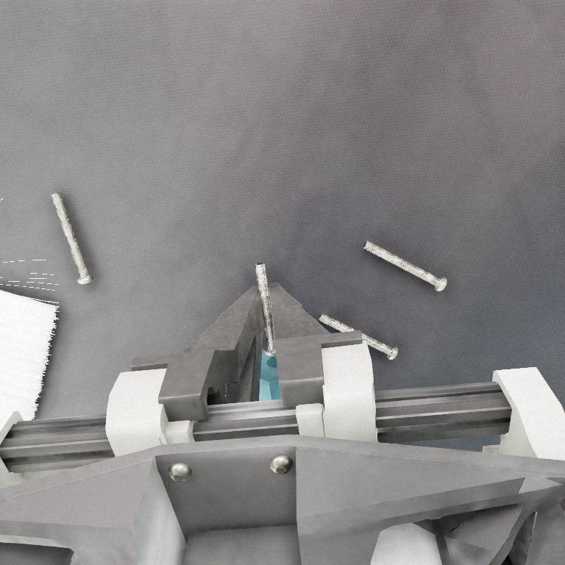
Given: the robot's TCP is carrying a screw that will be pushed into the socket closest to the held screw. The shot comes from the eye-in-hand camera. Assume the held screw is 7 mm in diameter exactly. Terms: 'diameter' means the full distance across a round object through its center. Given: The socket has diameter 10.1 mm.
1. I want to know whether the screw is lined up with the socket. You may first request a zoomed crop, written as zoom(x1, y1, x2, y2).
zoom(210, 280, 320, 390)
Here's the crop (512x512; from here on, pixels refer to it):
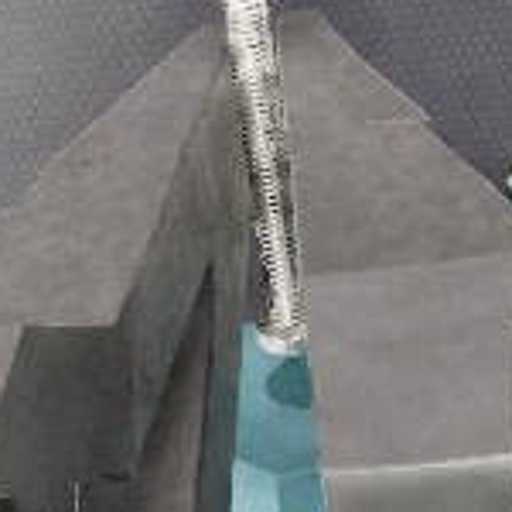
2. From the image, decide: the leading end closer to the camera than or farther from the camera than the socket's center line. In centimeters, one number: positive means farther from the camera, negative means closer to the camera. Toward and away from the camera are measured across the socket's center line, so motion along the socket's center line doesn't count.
-0.2
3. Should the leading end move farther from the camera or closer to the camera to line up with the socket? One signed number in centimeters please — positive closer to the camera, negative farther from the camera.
-0.2
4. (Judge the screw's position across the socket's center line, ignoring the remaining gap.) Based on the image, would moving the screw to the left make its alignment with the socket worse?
Yes
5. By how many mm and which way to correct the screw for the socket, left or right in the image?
2 mm right
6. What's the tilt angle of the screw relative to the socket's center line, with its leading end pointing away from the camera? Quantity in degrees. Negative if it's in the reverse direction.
3
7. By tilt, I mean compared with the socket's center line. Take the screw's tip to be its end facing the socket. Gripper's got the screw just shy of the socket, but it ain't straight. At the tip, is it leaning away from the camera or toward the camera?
Away
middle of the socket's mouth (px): (316, 379)
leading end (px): (294, 343)
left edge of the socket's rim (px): (264, 388)
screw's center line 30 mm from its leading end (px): (251, 54)
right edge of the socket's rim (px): (369, 371)
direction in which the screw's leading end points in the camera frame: [0.12, 0.90, 0.41]
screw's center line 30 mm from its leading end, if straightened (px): (249, 47)
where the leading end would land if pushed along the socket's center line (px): (302, 390)
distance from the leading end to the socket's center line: 0.2 cm
